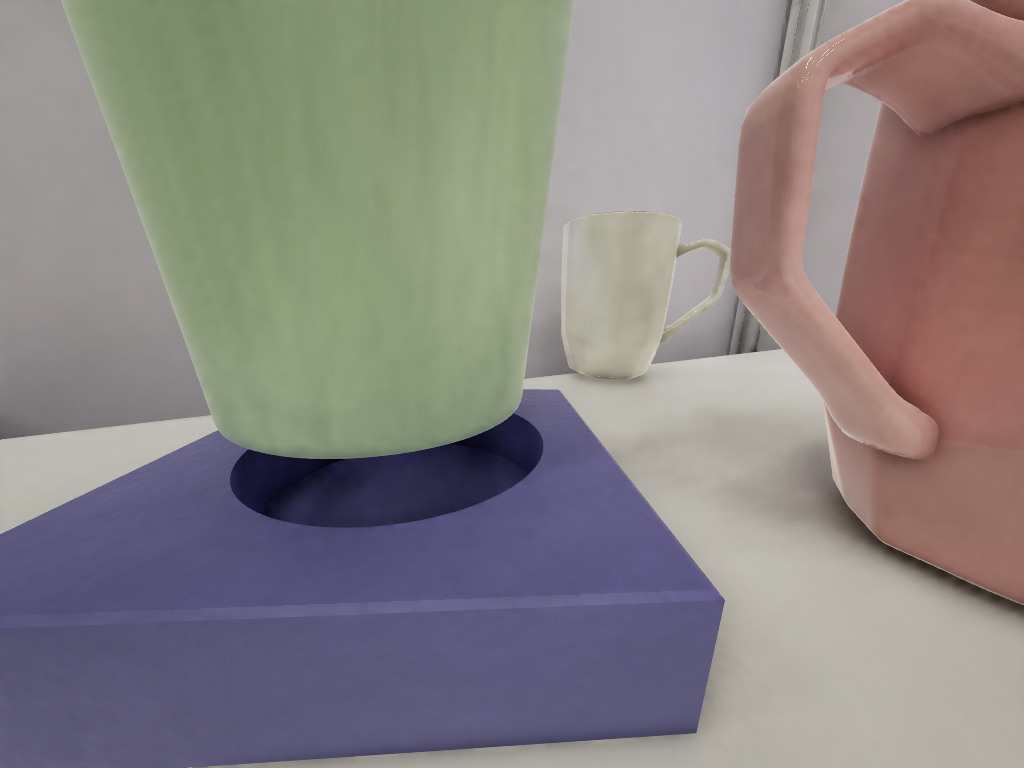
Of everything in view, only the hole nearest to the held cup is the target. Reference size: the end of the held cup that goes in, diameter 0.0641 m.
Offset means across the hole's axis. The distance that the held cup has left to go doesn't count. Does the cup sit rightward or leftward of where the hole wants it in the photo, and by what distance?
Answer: Leftward, 3.4 mm
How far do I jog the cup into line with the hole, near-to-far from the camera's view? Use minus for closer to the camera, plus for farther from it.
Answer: +2.3 mm
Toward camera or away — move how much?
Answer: 2.3 mm away from the camera.
